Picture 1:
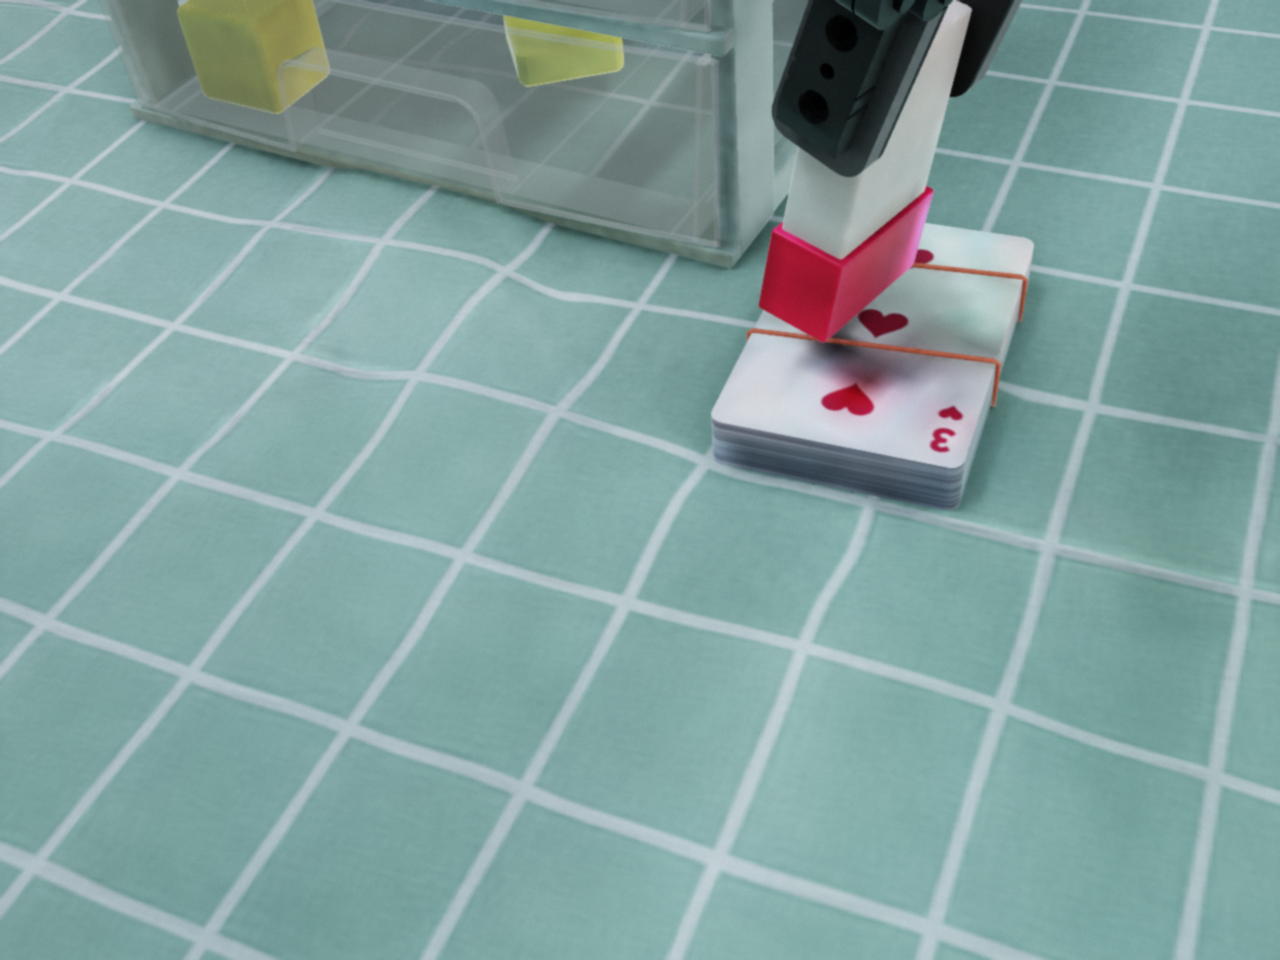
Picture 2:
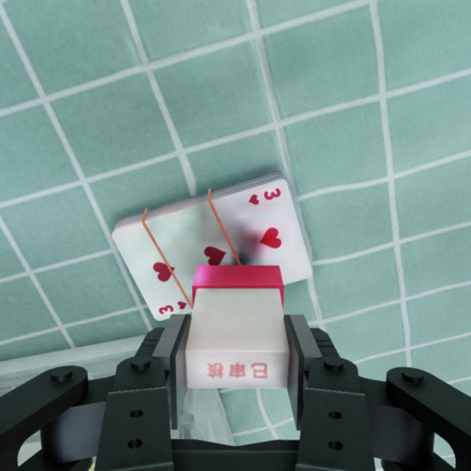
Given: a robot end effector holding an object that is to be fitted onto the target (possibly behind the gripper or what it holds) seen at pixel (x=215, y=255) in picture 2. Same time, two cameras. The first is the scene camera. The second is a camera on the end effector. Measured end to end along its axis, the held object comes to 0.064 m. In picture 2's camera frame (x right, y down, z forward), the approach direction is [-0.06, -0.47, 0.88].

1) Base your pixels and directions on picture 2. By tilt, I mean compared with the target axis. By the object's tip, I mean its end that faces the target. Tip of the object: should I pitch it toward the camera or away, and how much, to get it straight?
Toward, 8°
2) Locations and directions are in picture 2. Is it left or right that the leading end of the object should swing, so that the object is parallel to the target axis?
Left
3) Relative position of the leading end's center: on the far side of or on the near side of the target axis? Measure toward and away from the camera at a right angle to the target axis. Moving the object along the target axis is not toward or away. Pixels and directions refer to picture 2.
Far side
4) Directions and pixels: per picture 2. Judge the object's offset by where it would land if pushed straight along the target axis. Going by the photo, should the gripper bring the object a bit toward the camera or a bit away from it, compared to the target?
A bit toward the camera, 6 mm.
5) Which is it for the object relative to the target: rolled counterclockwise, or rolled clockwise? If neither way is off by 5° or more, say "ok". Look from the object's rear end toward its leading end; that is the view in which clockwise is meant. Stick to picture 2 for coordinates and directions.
Clockwise
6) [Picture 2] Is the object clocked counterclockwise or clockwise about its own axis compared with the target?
Clockwise
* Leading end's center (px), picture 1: (837, 286)
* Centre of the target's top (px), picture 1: (881, 323)
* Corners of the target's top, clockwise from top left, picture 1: (811, 205), (1039, 238), (968, 472), (703, 419)
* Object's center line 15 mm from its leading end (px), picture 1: (849, 231)
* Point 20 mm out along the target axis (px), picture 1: (885, 253)
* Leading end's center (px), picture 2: (238, 282)
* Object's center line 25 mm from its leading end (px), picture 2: (237, 309)
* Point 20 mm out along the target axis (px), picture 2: (216, 278)
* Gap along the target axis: 15 mm
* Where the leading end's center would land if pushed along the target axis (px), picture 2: (236, 265)
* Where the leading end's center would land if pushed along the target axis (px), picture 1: (835, 337)
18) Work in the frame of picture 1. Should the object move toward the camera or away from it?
away
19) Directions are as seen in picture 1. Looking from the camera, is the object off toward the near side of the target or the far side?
Near side
